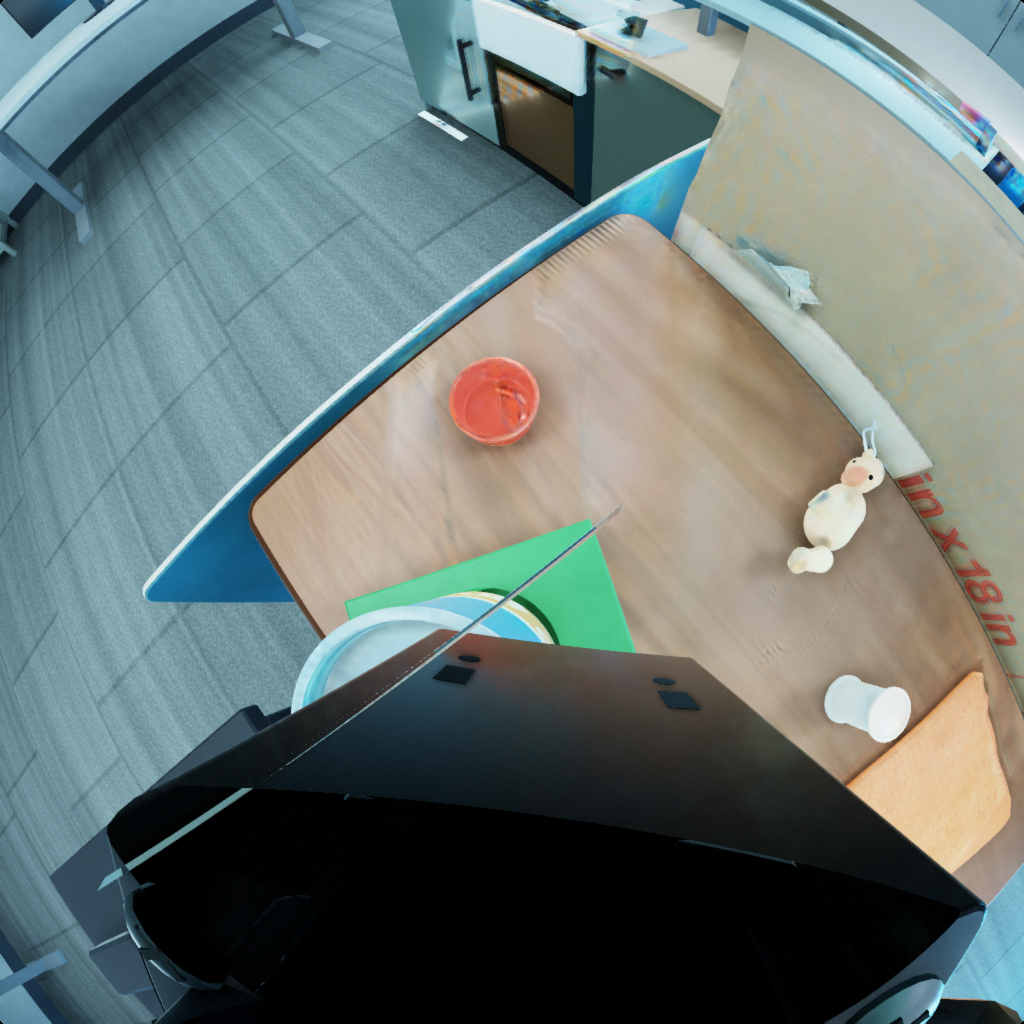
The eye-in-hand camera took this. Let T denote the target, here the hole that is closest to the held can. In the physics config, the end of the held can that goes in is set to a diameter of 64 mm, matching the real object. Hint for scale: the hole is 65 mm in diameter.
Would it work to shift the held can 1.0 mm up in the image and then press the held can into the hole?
No. Tilt the held can's rear end 3 degrees up in the image, pivoting on its leading end. Then make that move, and slide it straight in.
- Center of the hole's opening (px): [486, 662]
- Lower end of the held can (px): [475, 675]
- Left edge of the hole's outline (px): [413, 659]
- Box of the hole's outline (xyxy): [413, 587, 562, 734]
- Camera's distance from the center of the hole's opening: 21.7 cm
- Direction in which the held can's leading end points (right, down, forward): [0.10, 0.10, 0.99]
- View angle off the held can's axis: 16 degrees
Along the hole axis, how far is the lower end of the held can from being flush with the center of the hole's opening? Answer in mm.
Hard to tell from nearly end-on: about 19 to 42 mm. A look from the side would help.
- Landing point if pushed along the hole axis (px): [486, 664]
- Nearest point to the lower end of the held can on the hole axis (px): [475, 672]
